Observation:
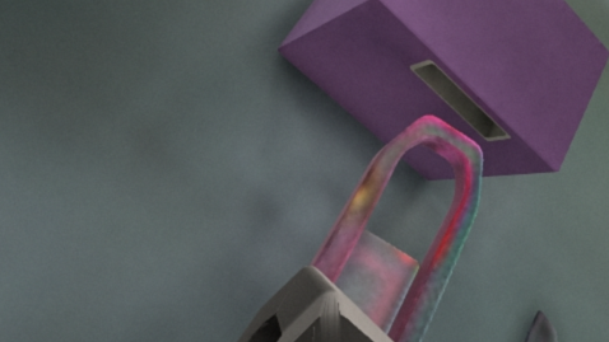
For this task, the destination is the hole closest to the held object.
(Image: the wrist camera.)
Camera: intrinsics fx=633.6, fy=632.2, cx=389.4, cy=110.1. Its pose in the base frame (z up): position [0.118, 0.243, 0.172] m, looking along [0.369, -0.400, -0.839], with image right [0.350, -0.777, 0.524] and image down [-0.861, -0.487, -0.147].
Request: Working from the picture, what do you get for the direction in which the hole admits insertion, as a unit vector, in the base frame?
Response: [0.99, -0.16, 0.00]

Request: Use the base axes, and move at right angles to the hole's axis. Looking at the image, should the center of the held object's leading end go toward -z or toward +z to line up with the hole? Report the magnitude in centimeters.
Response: 0.37 cm -z

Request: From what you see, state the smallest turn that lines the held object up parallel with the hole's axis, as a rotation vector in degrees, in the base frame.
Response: [0, -1, -1]

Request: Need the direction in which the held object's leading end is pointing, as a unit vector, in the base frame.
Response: [0.99, -0.14, -0.02]

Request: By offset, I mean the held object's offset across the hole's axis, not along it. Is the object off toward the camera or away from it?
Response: toward

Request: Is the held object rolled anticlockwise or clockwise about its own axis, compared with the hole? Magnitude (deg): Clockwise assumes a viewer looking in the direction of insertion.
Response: 16° anticlockwise

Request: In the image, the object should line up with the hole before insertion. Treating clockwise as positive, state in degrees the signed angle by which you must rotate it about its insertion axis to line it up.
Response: +16°

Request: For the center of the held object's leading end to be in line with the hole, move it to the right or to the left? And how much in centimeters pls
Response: 0.15 cm left

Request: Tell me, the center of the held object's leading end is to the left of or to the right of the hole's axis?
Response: Right

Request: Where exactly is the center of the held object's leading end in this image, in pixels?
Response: [451, 133]

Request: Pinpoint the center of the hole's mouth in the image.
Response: [460, 102]

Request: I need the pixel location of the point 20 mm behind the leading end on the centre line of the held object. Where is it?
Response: [414, 204]

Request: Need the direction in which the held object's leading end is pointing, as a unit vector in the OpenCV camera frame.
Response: [0.45, -0.78, 0.44]

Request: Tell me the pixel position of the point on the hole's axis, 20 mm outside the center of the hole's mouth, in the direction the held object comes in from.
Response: [424, 167]

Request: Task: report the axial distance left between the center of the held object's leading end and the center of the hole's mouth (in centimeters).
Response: 1.04

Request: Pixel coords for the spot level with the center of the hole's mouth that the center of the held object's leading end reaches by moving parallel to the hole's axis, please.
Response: [469, 99]

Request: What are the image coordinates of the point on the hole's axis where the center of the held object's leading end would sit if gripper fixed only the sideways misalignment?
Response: [442, 135]
